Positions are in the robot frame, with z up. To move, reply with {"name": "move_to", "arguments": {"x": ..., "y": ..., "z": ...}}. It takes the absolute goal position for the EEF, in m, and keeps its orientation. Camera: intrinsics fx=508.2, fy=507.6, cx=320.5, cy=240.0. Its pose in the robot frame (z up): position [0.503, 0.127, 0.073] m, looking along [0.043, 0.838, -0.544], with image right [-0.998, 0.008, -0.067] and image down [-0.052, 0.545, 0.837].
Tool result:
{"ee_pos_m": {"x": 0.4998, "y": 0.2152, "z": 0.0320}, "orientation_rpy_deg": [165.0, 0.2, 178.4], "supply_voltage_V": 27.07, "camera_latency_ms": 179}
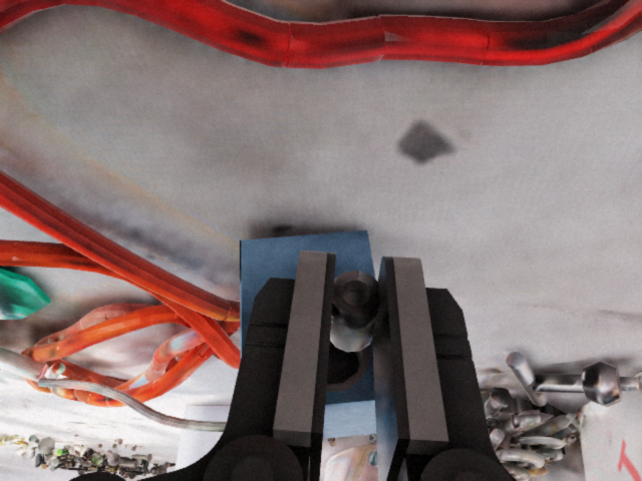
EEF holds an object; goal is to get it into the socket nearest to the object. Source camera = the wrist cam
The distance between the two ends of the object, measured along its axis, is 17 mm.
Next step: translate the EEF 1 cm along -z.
{"name": "move_to", "arguments": {"x": 0.4998, "y": 0.2152, "z": 0.0220}}
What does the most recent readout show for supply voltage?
27.07 V
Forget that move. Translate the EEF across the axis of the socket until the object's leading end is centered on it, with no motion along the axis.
{"name": "move_to", "arguments": {"x": 0.5039, "y": 0.2152, "z": 0.0361}}
